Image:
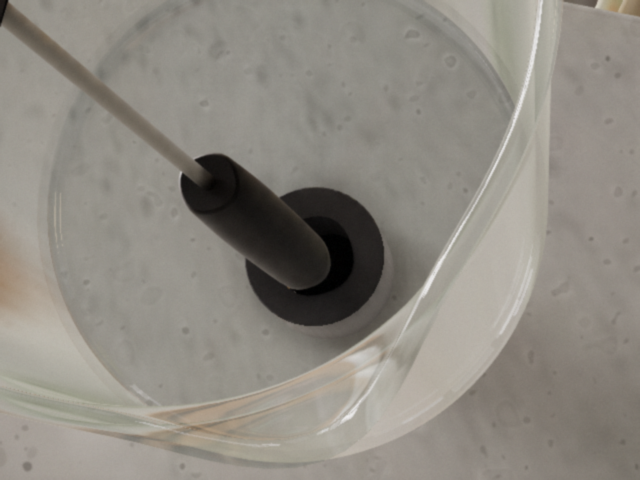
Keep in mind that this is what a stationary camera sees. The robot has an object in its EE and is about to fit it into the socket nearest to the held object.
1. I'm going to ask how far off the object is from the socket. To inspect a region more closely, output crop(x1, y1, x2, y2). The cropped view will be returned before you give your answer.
crop(210, 160, 400, 350)
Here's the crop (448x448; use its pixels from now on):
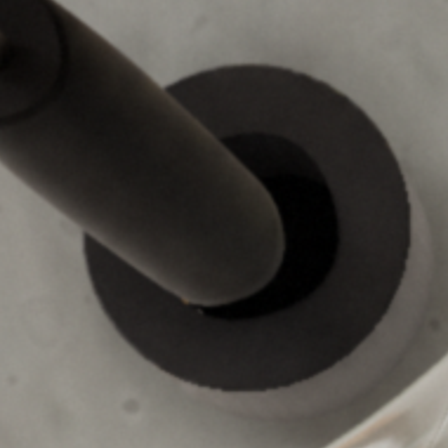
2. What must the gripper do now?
Tilt the object's tail end 6 degrees right and 3 degrees down in the image, pivoting on its bottom. Move the object 1.7 mm right and 1.8 mm up in the image. Then push it straight in.
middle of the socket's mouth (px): [244, 226]
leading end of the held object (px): [222, 242]
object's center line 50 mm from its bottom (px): [85, 128]
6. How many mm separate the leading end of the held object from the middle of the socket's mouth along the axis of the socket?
Can't tell exactly from nearly end-on: probably 0 to 12 mm. A look from the side would settle it.
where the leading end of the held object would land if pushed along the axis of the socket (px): [226, 246]
